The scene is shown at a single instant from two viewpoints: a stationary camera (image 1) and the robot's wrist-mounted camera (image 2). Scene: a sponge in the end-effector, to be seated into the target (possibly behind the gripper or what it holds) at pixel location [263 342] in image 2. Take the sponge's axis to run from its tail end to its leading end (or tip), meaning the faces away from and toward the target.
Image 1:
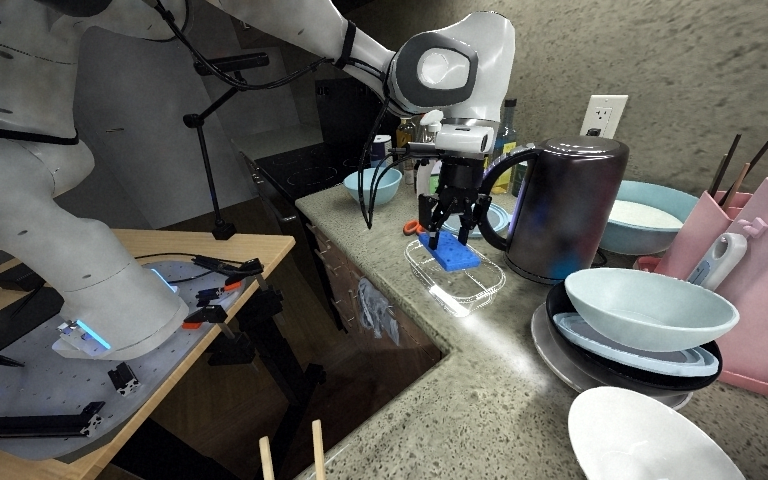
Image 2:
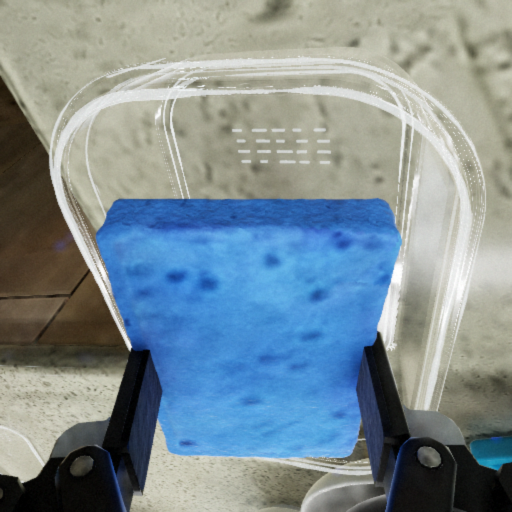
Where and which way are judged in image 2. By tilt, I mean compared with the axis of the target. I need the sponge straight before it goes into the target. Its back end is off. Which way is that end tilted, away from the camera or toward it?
Toward the camera.

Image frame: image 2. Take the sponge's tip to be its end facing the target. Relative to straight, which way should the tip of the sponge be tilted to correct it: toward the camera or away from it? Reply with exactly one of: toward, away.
toward

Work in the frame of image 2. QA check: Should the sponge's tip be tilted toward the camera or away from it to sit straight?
The tip should be tilted 2° toward the camera.

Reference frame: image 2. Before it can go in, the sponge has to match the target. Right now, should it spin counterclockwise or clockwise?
counterclockwise

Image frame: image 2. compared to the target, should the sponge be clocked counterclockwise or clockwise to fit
counterclockwise

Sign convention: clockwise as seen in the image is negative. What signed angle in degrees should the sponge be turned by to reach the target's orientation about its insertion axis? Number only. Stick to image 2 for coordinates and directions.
5

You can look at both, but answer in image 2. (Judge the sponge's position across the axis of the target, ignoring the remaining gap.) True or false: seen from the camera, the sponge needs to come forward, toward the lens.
False

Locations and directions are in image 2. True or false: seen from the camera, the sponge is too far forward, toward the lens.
True

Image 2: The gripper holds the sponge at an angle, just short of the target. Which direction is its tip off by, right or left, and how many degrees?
Left, 12 degrees

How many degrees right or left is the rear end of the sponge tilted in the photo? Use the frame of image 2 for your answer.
12° right.

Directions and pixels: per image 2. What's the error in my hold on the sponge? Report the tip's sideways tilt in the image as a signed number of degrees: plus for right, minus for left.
-12°
